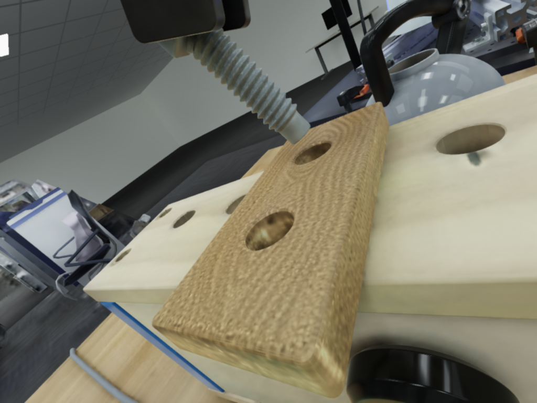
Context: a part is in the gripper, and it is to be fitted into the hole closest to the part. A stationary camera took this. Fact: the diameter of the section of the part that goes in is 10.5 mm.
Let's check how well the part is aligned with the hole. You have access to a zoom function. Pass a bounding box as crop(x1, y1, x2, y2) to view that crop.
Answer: crop(160, 10, 370, 220)
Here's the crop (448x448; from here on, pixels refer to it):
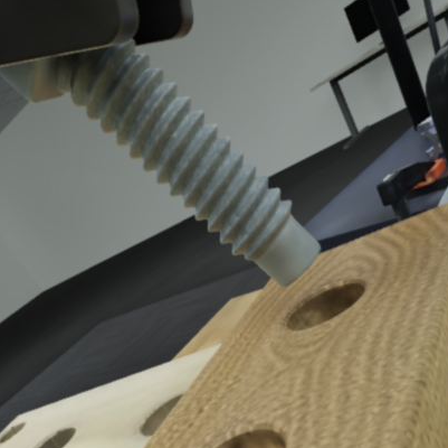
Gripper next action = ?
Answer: Tilt the part's top 18° to the right and 4° nearer to the camera, pivoting on its lower end. Then slide it straight in.
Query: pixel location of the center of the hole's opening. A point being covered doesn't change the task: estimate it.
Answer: [323, 304]
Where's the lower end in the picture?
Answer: [302, 268]
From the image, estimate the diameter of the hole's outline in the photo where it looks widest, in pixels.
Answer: 87 px
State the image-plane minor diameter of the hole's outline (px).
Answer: 29 px
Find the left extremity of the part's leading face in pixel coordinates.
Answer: [282, 288]
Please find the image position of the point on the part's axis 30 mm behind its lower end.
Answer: [148, 116]
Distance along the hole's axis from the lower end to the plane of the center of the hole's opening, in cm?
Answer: 0.67 cm
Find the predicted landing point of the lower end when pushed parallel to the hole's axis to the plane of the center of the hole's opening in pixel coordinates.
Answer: [321, 305]
